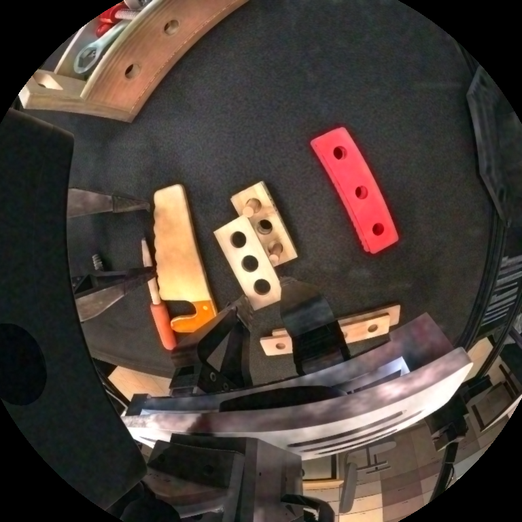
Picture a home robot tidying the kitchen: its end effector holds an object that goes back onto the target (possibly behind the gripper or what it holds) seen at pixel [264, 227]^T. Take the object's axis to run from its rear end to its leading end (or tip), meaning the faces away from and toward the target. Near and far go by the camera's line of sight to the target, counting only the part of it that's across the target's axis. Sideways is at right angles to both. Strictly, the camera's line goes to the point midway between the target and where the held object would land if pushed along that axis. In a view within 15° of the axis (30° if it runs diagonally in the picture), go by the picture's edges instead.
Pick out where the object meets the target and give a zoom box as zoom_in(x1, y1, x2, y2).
zoom_in(140, 150, 330, 340)
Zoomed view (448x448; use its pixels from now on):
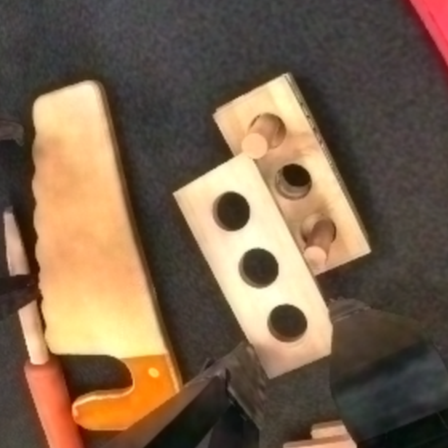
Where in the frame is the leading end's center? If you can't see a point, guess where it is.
[262, 266]
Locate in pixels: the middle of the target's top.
[293, 183]
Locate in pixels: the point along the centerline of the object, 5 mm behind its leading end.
[258, 269]
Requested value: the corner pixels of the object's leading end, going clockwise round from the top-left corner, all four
[178, 191], [251, 150], [347, 342], [272, 373]
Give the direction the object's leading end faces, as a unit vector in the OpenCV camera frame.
[0.18, -0.19, 0.97]
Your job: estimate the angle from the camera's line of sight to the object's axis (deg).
17°
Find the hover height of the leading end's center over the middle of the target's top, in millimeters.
21 mm
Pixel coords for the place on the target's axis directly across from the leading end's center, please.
[284, 199]
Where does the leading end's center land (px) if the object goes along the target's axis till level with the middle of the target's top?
[272, 243]
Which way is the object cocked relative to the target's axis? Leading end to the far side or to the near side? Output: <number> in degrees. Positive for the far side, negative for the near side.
10
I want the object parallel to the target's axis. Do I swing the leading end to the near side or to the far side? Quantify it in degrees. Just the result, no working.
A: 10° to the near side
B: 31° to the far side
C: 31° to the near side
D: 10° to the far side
A
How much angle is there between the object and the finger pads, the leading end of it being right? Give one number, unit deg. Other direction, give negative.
0
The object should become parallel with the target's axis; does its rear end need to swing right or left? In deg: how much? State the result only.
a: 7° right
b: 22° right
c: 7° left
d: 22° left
a
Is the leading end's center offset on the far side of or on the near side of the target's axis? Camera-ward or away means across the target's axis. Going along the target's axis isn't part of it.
far side
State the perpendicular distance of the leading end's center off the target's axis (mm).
24 mm
